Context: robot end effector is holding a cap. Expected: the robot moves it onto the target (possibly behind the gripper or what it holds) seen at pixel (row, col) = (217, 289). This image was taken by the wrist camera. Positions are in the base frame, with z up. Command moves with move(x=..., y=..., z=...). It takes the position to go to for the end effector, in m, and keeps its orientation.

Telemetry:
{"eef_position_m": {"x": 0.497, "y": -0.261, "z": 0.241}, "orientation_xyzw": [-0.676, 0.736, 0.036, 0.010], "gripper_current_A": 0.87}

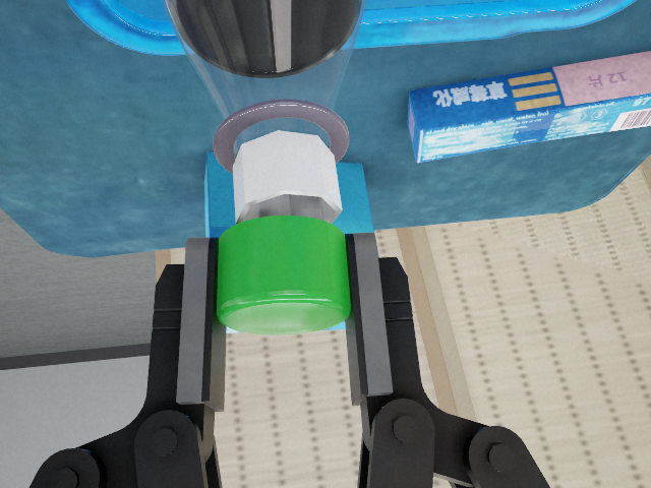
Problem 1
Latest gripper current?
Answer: 0.87 A
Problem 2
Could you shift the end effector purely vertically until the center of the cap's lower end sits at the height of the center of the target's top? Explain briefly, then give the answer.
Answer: Now at {"x": 0.497, "y": -0.261, "z": 0.241}
Move by {"x": 0.000, "y": 0.000, "z": -0.004}
x: 0.497 + 0.000 = 0.497
y: -0.261 + 0.000 = -0.261
z: 0.241 - 0.004 = 0.237
So: move(x=0.497, y=-0.261, z=0.237)
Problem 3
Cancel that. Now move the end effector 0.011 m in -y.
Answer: move(x=0.497, y=-0.272, z=0.241)
